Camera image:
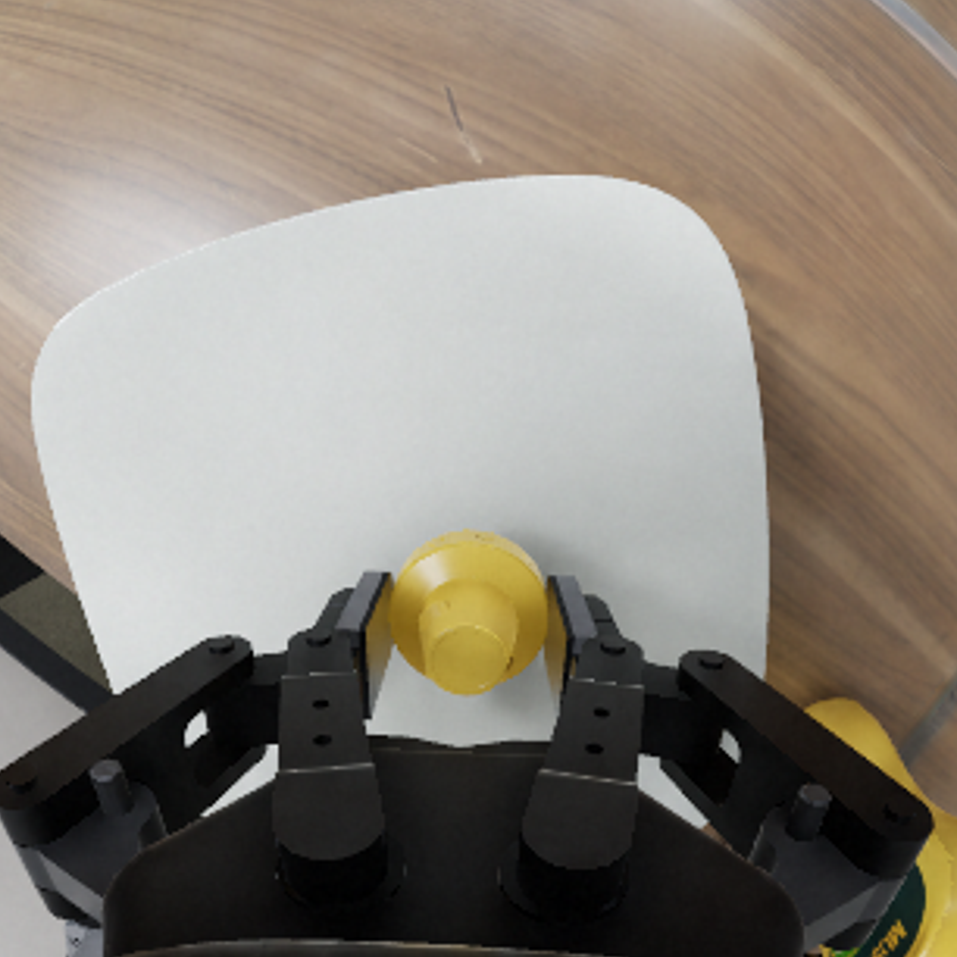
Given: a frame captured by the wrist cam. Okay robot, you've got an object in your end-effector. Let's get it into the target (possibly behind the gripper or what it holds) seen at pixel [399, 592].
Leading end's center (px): (469, 602)
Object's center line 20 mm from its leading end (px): (467, 636)
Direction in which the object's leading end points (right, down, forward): [0.04, -0.30, 0.95]
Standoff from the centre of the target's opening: 6 mm
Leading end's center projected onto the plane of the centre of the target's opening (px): (470, 594)
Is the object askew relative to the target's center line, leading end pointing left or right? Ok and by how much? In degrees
0 deg
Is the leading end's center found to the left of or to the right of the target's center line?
Right
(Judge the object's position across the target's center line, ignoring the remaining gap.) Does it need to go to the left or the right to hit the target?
left
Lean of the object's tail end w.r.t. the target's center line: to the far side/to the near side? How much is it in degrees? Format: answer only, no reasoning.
Far side, 2 deg
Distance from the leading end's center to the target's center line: 20 mm
